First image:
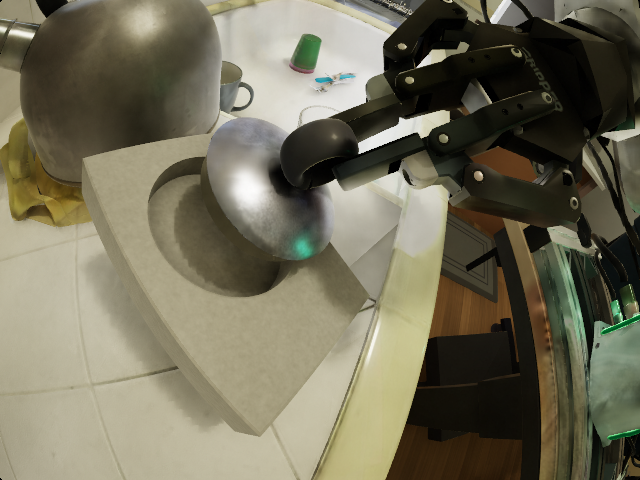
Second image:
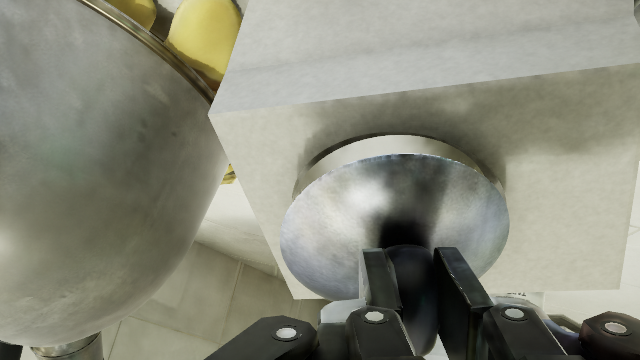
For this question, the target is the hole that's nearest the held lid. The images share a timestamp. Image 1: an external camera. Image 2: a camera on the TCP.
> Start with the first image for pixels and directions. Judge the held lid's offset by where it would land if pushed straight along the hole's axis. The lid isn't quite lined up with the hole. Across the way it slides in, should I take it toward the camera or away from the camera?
toward

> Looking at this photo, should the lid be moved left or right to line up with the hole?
It should be moved left.

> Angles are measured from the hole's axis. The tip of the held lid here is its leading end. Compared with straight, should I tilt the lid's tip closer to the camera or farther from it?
Closer to the camera.

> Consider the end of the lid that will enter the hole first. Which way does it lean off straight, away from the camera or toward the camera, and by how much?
Away from the camera, 3°

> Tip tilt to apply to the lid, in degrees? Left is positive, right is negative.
-9°

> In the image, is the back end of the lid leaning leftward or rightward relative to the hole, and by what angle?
Rightward, 9°
